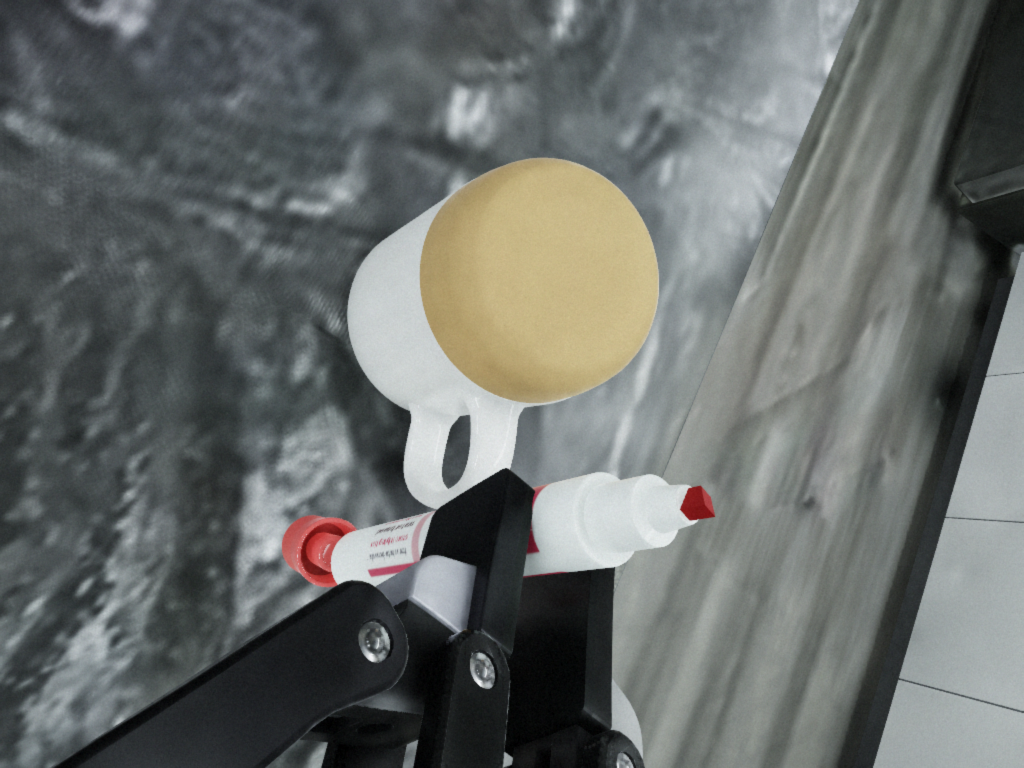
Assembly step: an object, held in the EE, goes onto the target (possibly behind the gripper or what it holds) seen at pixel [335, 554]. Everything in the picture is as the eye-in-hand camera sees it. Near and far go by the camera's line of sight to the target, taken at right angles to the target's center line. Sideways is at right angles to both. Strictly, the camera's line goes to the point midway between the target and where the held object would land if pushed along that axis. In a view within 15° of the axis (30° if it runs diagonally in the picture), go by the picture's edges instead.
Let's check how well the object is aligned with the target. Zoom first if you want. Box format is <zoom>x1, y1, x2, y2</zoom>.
<zoom>300, 490, 450, 640</zoom>
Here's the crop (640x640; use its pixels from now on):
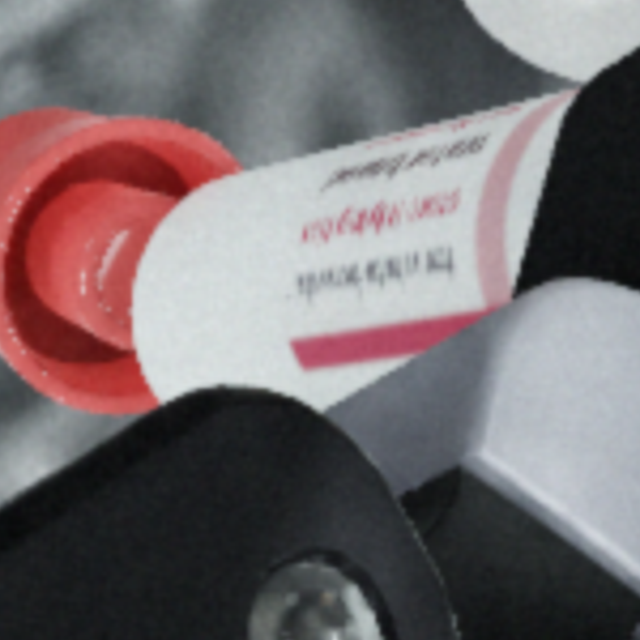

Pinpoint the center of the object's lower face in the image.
(251, 311)

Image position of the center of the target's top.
(153, 274)

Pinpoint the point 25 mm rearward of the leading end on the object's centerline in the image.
(464, 273)

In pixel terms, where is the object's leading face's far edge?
(363, 359)

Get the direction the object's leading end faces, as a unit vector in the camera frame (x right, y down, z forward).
[-0.63, 0.25, 0.74]

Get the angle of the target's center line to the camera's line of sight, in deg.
17°

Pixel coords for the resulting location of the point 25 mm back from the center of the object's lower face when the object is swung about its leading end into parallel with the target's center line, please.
(387, 365)

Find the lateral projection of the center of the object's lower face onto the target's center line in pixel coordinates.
(171, 281)

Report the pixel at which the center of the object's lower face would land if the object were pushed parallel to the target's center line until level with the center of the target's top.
(232, 303)

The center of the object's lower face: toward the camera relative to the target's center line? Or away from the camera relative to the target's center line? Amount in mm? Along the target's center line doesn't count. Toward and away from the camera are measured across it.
away, 5.5 mm

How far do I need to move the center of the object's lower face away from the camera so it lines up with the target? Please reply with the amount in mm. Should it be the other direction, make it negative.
-5.5

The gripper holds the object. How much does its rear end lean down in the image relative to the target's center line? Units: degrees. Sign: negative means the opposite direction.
-14

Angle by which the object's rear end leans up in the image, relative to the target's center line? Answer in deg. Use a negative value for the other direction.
+14

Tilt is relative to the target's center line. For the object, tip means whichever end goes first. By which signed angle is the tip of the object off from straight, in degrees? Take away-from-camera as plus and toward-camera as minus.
-6°
